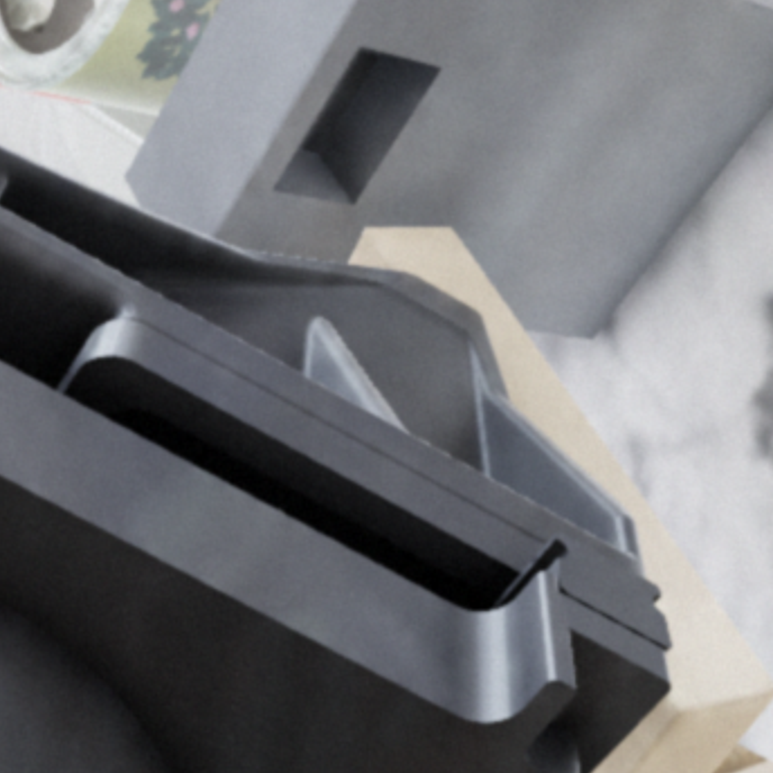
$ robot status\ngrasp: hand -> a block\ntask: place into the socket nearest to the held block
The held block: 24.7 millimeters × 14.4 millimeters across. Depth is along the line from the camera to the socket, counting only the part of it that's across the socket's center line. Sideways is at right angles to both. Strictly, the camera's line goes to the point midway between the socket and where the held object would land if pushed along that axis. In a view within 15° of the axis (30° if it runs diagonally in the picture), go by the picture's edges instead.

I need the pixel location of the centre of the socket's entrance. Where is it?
[356, 129]
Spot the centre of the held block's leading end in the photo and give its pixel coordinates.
[375, 294]
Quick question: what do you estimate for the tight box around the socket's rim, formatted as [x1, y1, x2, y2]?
[271, 46, 442, 205]
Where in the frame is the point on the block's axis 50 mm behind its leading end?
[558, 582]
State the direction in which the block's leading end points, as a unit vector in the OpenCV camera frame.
[-0.39, -0.63, 0.68]
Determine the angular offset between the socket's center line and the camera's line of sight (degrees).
47°
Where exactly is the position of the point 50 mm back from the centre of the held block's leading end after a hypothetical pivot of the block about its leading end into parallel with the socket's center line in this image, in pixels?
[559, 581]
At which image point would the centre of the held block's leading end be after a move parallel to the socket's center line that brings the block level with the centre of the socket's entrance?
[321, 209]
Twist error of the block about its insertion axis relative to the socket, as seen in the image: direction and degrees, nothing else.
counterclockwise 10°
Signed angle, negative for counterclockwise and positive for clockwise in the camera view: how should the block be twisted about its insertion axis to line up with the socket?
10°
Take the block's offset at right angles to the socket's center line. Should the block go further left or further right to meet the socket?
right
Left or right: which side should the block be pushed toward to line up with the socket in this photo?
right
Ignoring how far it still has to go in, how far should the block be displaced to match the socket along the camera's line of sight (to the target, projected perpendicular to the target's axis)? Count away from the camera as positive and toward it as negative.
-10.1 mm
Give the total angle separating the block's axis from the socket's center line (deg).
0°
